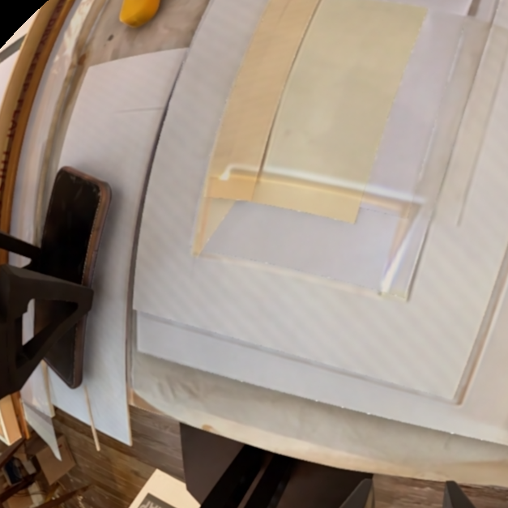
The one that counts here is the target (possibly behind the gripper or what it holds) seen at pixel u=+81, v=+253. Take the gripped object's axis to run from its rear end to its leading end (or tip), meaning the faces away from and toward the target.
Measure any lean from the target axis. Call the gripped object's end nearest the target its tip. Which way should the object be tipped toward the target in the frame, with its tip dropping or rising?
rising
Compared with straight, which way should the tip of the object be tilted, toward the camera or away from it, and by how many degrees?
Away from the camera, 5°
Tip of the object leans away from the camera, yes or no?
No
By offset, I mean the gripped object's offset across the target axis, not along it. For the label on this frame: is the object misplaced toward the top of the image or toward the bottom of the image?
Bottom
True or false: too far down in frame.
True
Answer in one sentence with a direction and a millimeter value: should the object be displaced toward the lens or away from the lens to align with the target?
It should be displaced 14.6 mm toward the lens.
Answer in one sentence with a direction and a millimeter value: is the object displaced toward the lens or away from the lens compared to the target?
It is displaced 14.6 mm away from the lens.
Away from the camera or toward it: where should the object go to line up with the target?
Toward it
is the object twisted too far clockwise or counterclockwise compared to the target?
clockwise
